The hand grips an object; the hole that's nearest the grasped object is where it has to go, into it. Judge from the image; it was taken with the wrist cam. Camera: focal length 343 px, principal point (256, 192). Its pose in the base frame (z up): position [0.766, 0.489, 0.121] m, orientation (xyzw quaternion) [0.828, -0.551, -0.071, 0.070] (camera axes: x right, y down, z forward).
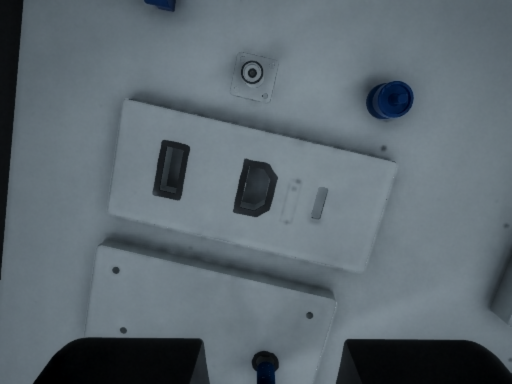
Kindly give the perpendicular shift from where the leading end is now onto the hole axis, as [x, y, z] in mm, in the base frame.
[1.7, 0.9, 0.0]
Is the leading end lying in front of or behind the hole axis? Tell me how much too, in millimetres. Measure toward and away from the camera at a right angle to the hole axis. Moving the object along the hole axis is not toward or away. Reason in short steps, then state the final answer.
Leading end at (265, 368), hole at (265, 363)
Gap along the axis ≈ 1.2 mm
Pushed straight in, it lands at (265, 366)
Its miss has a component of 3.7 px away from the viewer
Scale that way ≈ 1.87 px/mm
Offset = 3.7 / 1.87 = 2.0 mm
Final answer: behind, 2.0 mm
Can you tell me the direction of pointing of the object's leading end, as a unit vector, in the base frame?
[-0.03, 0.02, -1.00]
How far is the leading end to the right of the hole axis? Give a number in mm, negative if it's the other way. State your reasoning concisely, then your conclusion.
Leading end at (265, 368), hole at (265, 363)
Gap along the axis ≈ 1.2 mm
Pushed straight in, it lands at (265, 366)
Its miss has a component of 0.5 px to the right
Scale that way ≈ 2.12 px/mm
Offset = 0.5 / 2.12 = 0.2 mm
Final answer: 0.2
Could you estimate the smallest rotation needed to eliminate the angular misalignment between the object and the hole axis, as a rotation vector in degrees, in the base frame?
[-1, -2, 0]
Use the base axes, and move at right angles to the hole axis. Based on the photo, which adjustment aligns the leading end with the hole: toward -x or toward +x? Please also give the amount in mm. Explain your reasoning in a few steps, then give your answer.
Move to the right ≈ -0.2 mm, along [0.37, -0.93, 0.00]
Move away from the viewer ≈ -2.0 mm, along [-0.93, -0.37, 0.00]
x: -0.2 × 0.37 + -2.0 × -0.93 = 1.8 mm
Final answer: +x, 1.8 mm
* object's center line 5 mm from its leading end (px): (265, 375)
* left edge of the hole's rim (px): (255, 362)
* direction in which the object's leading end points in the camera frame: [0.02, -0.18, 0.98]
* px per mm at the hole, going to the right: 2.1
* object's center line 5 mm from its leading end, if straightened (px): (265, 376)
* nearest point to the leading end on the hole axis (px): (265, 364)
